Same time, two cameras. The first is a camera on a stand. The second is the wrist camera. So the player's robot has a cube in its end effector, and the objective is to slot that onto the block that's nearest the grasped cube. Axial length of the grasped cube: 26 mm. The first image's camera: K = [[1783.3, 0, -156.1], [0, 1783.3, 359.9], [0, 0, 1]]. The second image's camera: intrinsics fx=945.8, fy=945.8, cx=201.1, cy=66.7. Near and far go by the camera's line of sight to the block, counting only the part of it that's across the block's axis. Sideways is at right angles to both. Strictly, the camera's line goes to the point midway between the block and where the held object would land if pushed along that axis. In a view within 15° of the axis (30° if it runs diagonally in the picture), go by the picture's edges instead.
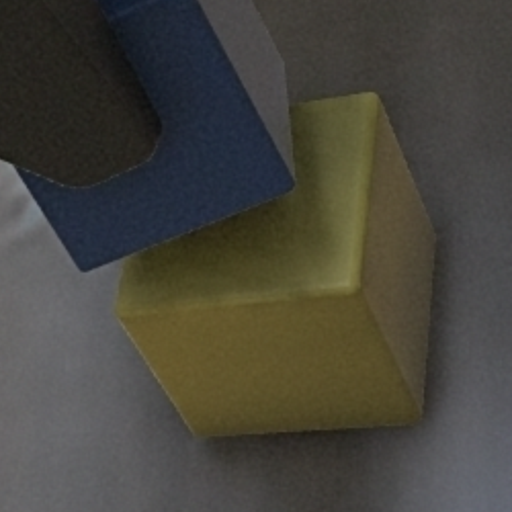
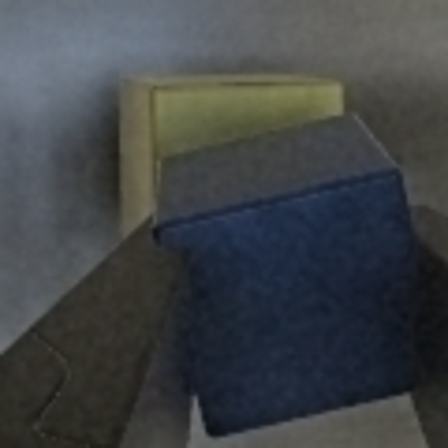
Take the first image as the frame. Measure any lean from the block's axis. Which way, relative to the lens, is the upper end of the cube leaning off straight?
Away from the lens

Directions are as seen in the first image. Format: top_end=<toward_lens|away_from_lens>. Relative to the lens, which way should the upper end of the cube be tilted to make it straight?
top_end=toward_lens

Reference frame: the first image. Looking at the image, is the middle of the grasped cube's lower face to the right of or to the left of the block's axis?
Left

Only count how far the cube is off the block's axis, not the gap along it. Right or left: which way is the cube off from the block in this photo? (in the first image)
It's off to the left.

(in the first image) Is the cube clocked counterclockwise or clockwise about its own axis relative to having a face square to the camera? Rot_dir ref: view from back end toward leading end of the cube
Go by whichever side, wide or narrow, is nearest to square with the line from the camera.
Clockwise

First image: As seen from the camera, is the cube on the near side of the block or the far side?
far

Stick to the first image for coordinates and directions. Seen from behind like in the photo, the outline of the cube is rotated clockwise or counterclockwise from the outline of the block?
counterclockwise

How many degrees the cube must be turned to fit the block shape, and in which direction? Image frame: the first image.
14° clockwise
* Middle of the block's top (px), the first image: [243, 200]
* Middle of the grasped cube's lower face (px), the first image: [185, 168]
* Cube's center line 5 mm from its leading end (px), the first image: [165, 132]
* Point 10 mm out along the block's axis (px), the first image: [214, 142]
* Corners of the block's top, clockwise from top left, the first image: [144, 122], [379, 85], [358, 289], [108, 314]
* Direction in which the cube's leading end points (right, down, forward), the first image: [0.52, 0.70, 0.48]
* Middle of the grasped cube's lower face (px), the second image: [277, 222]
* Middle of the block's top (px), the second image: [251, 183]
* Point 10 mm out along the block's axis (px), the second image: [275, 195]
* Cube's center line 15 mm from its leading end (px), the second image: [290, 267]
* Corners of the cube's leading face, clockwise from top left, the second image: [156, 156], [354, 109], [393, 285], [202, 331]
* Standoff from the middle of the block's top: 7.7 mm
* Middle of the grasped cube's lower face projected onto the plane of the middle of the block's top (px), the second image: [258, 211]
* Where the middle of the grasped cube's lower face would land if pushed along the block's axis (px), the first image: [209, 211]
